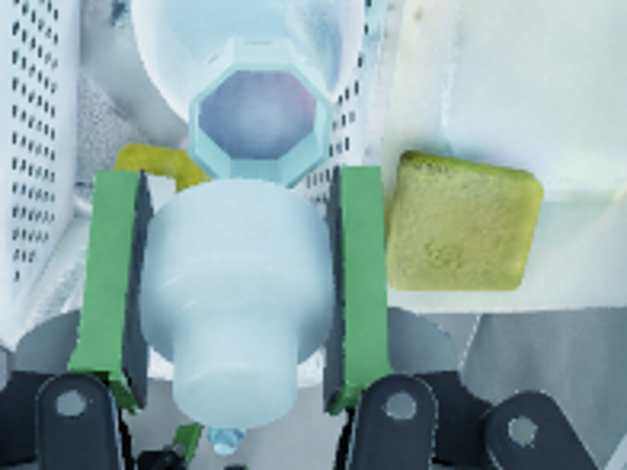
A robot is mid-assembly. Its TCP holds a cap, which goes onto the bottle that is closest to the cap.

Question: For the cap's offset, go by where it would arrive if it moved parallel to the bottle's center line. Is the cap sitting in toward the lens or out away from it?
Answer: out
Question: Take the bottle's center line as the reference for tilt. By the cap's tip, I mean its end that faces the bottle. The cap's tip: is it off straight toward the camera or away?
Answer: Toward, by 11°.
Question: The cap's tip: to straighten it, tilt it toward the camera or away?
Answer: Away, by 11°.
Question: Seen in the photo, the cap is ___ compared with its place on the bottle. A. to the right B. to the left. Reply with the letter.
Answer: B
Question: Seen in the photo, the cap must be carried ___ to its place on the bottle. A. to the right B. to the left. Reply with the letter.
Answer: A
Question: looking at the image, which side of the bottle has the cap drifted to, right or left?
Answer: left
